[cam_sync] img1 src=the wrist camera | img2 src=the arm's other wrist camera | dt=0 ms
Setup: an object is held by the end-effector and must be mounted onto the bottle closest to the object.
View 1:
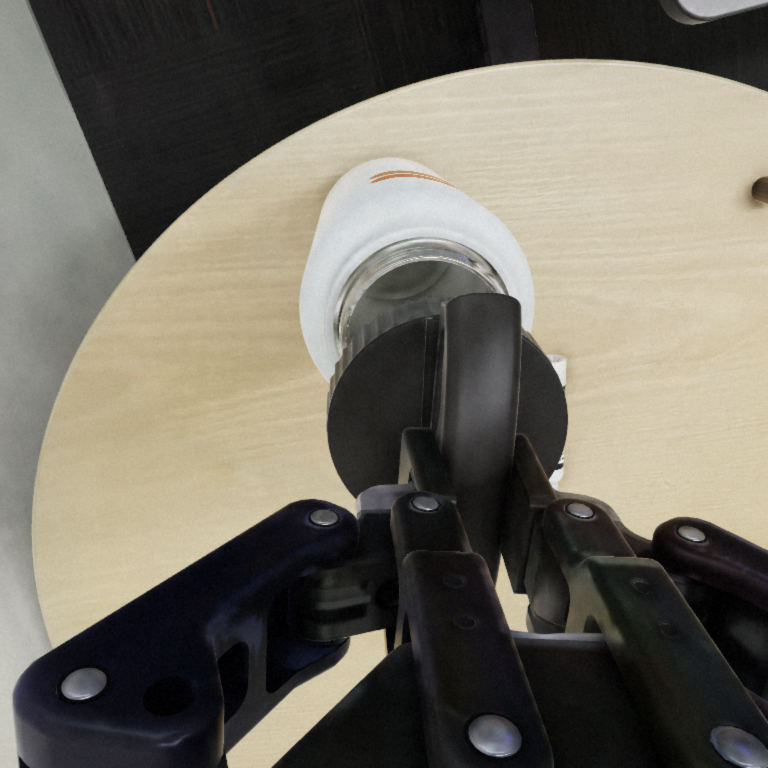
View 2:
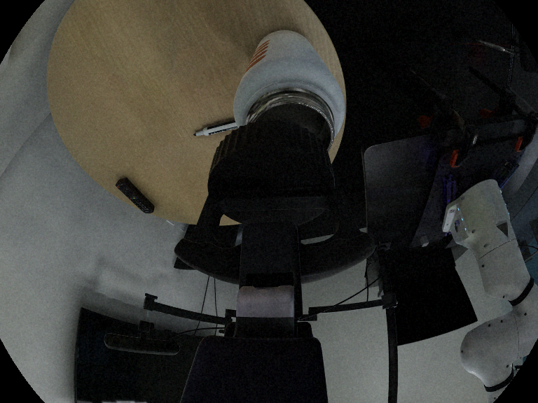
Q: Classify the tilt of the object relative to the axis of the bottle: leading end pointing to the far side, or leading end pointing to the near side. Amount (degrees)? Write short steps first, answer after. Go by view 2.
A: Leading end at (271, 169)
30 mm back along its center line: (270, 212)
If it were straight, that would be at (269, 212)
The difference has a component of 0.5 px to the near side
At about 1.1 px/mm, that's 0.5 / 1.1 = 0.5 mm
Its rear end leans asin(0.5 / 30) = 1° that way, so its leading end points to the far side
Answer: 1° to the far side

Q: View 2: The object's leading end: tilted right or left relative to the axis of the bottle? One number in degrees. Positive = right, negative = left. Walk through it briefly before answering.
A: Leading end at (271, 169)
30 mm back along its center line: (270, 212)
If it were straight, that would be at (269, 212)
The difference has a component of 1.3 px right
At about 2.01 px/mm, that's 1.3 / 2.01 = 0.6 mm
Its rear end leans asin(0.6 / 30) = 1° that way, so its leading end points left
Answer: -1

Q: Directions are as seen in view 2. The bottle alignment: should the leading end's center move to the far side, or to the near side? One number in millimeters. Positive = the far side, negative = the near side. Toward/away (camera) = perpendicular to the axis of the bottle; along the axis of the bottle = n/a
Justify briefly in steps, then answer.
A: View 2: leading end at (271, 169), bottle at (291, 140)
View 1: leading end at (440, 404), bottle at (427, 340)
Let g be the gap along the axis, d the offset away from view 2's camera, and s the offset to the right in view 2
s ≈ -12.2 mm
In view 2 it looks 16.8 mm out along the axis: 0.6 g + 0.8 d + 0.06 s = 16.8
In view 1 it looks -2.9 mm across the axis (right is positive): 0.89 d + 0.45 s = -2.9
Solving: g = 25.3 mm, d = 2.9 mm
Answer: -2.9
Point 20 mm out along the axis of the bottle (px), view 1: (434, 360)
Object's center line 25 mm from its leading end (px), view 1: (450, 437)
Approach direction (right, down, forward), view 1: [-0.05, -0.36, 0.93]
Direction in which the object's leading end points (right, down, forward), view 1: [-0.04, -0.34, 0.94]
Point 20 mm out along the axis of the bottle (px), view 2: (292, 160)
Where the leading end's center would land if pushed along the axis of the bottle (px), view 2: (272, 143)
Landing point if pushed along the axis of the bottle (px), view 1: (430, 375)
